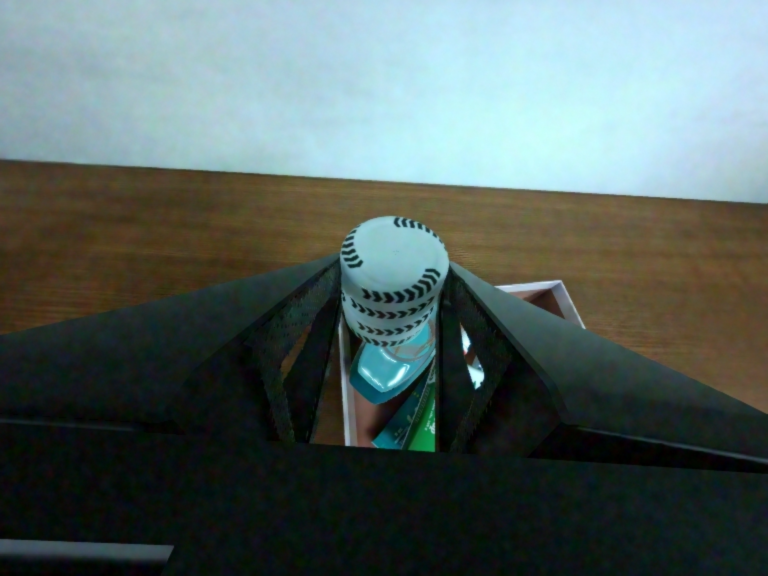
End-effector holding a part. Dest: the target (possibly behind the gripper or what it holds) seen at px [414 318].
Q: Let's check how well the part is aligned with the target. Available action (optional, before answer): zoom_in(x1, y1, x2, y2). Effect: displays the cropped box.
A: zoom_in(270, 200, 460, 390)
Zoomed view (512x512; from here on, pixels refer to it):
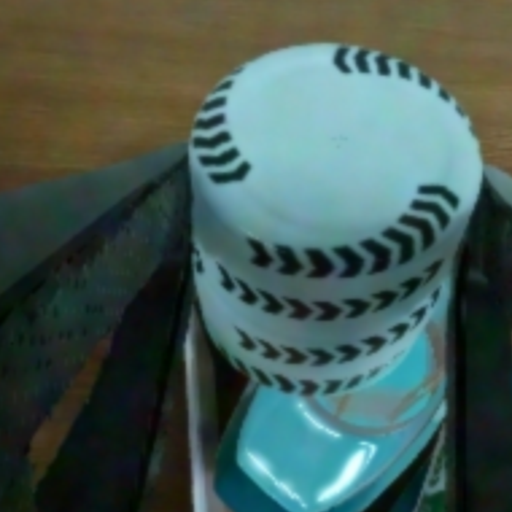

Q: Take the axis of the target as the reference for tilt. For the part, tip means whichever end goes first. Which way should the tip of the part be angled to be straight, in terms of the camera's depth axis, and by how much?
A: Away from the camera, 9°

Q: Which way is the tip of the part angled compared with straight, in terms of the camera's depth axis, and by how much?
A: Toward the camera, 9°
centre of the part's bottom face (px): [312, 292]
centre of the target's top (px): [388, 318]
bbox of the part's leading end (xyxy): [200, 203, 422, 399]
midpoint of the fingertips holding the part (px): [330, 195]
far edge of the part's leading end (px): [344, 208]
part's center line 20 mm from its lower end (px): [325, 213]
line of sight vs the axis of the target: 20°
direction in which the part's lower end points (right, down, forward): [-0.07, 0.54, 0.84]
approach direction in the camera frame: [-0.04, 0.41, 0.91]
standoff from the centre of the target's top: 10.6 mm
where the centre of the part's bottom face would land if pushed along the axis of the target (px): [309, 314]
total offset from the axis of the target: 12.9 mm
